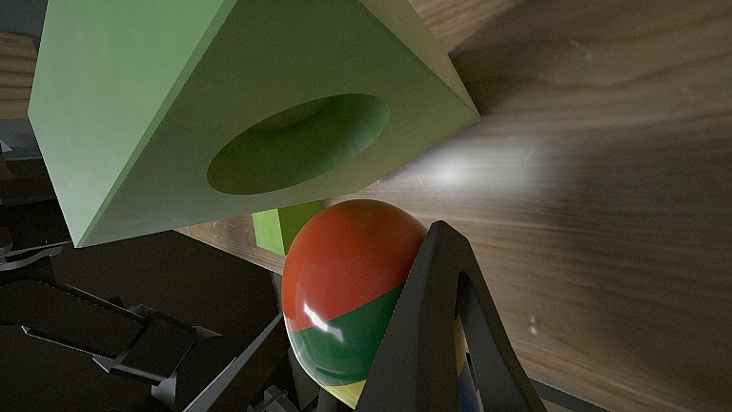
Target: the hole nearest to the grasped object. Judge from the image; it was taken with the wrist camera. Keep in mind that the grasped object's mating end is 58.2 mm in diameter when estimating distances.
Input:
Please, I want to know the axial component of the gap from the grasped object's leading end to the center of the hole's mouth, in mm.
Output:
19.0 mm

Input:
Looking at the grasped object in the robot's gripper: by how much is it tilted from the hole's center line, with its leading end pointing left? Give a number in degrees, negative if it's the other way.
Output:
1

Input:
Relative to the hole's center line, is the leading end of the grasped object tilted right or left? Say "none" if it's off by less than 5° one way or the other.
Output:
none

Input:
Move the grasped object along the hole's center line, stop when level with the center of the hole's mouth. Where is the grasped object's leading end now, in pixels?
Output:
(308, 160)

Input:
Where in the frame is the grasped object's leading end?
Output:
(330, 207)

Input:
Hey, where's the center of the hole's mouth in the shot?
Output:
(307, 154)

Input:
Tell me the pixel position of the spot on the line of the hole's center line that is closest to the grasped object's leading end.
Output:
(330, 204)

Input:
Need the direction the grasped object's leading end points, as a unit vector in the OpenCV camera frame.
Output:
[-0.44, -0.89, 0.09]

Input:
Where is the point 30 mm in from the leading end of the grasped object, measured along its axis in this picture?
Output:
(367, 283)

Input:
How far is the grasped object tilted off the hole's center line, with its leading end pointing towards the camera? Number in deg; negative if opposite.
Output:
0

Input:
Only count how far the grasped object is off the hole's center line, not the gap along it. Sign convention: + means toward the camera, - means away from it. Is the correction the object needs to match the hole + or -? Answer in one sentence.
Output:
The correction is +.

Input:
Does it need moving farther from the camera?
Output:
No.
